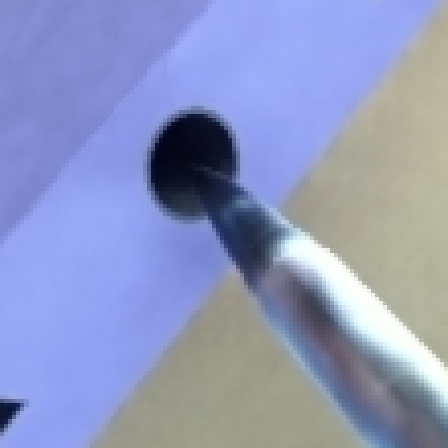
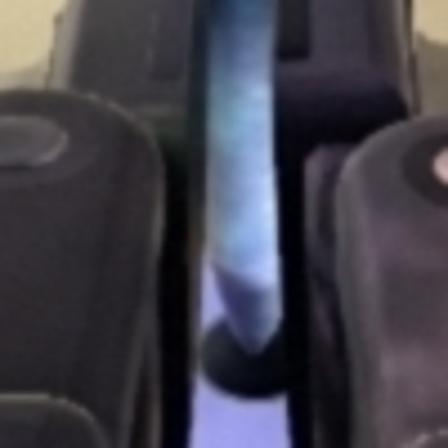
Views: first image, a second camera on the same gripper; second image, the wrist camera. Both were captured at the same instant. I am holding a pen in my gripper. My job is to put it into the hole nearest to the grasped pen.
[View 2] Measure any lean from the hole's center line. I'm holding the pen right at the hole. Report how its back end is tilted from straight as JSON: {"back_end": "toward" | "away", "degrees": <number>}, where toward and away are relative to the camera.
{"back_end": "toward", "degrees": 19.5}

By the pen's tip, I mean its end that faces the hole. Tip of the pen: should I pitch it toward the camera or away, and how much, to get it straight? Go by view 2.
Toward, 19.5°

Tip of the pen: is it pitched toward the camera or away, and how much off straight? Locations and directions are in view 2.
Away, 19.5°
